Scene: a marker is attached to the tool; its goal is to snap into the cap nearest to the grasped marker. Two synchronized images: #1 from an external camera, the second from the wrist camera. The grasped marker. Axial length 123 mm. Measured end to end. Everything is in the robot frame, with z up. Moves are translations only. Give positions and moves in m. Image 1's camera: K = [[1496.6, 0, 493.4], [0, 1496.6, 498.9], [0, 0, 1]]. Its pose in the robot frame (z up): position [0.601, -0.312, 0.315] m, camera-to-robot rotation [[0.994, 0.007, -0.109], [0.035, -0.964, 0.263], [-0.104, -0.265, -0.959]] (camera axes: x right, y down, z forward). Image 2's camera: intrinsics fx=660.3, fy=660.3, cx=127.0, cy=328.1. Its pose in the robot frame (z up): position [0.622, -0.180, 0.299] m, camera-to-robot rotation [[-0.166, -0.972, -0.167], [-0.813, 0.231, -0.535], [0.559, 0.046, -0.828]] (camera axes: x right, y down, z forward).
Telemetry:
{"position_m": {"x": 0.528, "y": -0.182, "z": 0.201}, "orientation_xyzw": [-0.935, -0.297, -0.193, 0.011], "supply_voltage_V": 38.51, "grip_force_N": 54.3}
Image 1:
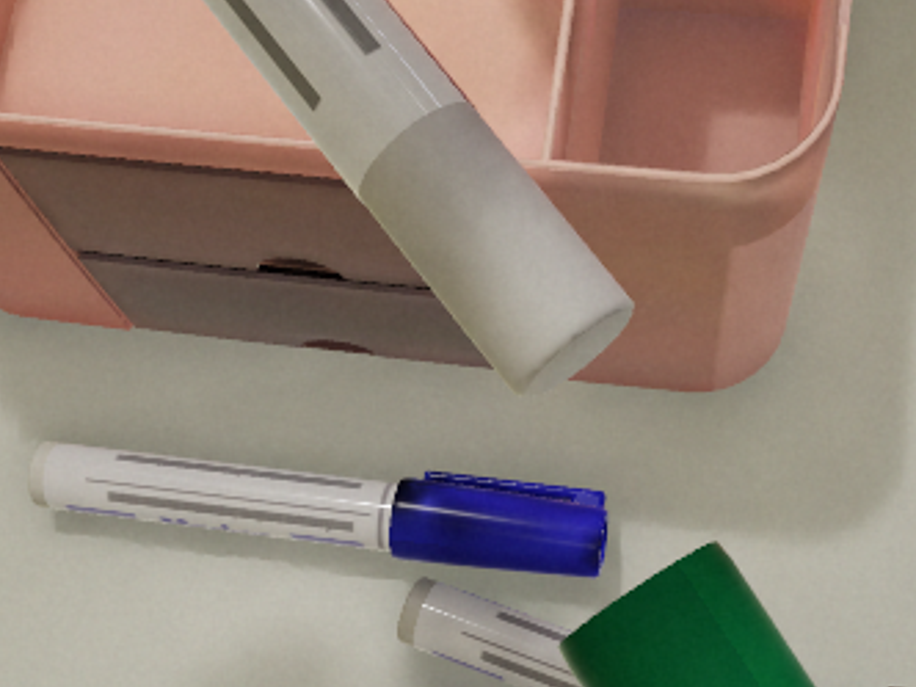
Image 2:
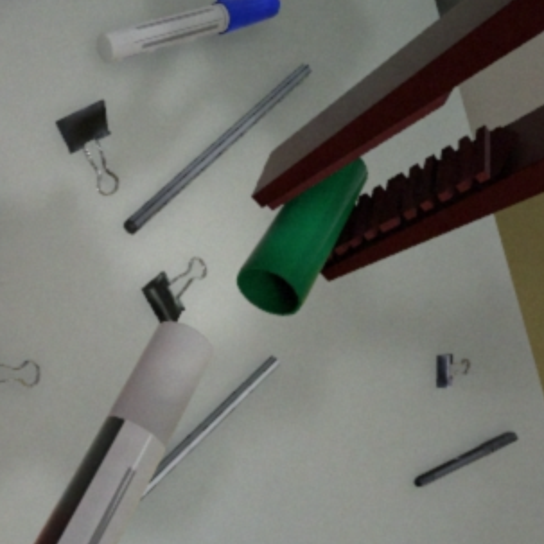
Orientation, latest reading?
[-0.935, -0.297, -0.193, 0.011]
